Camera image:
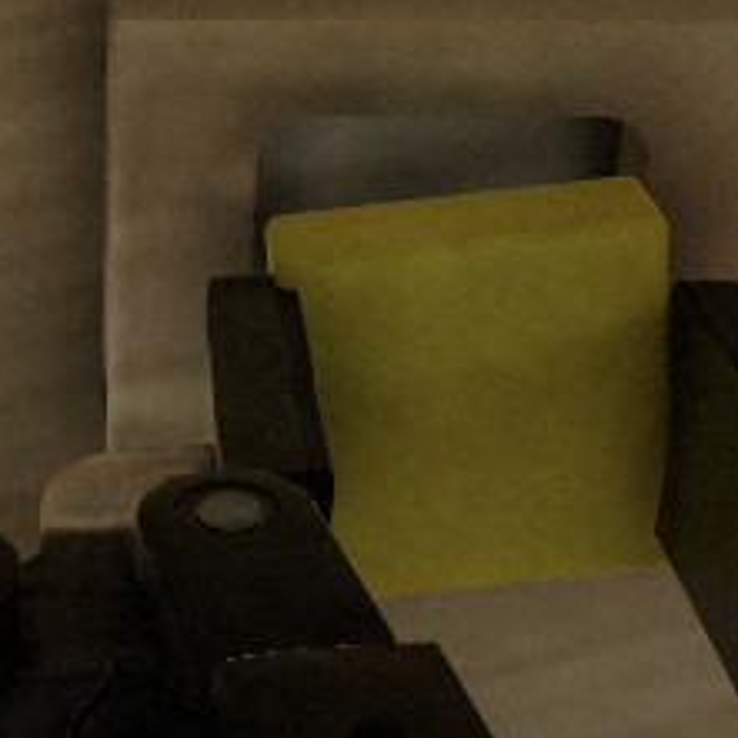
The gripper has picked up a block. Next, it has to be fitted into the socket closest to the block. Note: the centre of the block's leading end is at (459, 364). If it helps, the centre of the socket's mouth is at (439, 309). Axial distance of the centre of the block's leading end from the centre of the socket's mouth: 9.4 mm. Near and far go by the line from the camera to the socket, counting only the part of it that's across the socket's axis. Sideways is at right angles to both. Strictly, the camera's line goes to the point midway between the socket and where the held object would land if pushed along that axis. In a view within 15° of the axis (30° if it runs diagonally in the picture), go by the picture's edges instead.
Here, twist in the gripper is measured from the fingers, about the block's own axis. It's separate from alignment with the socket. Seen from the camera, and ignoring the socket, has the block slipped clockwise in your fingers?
No

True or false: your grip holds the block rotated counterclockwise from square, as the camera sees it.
True

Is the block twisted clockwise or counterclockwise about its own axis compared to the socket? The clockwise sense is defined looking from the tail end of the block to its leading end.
Counterclockwise

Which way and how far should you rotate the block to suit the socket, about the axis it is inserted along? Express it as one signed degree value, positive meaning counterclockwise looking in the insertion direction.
-7°

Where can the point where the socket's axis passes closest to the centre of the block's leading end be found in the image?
(458, 360)

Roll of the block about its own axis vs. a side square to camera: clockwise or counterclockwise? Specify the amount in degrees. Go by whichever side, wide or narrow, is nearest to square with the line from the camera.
Clockwise, 16°

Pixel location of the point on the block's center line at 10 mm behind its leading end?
(480, 417)

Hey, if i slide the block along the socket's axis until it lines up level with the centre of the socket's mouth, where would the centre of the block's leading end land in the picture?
(440, 312)

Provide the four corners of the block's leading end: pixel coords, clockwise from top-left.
(262, 212), (637, 169), (644, 506), (294, 544)

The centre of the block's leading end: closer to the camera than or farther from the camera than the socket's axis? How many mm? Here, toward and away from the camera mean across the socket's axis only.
0 mm

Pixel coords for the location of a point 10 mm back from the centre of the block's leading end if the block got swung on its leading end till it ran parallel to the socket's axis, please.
(482, 424)

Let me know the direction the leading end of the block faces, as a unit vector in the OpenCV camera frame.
[-0.02, -0.39, 0.92]

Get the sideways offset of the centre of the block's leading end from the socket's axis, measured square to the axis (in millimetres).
0 mm
